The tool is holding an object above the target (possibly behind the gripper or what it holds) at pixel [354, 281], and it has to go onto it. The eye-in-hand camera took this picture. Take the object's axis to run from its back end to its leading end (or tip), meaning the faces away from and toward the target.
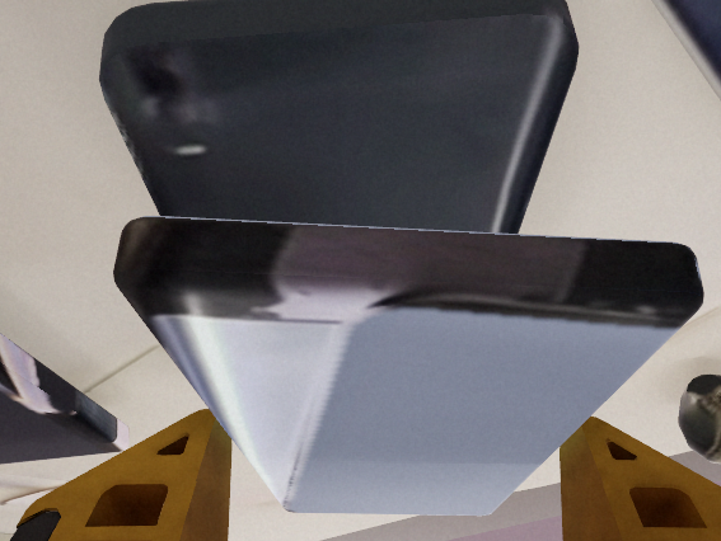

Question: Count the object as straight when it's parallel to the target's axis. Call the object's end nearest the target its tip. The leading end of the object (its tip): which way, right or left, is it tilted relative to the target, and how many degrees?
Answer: Right, 6°
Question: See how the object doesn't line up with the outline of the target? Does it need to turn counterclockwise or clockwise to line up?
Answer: counterclockwise
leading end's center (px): (389, 412)
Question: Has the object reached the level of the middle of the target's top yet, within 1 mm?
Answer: no
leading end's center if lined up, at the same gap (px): (366, 414)
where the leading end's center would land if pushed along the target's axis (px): (375, 280)
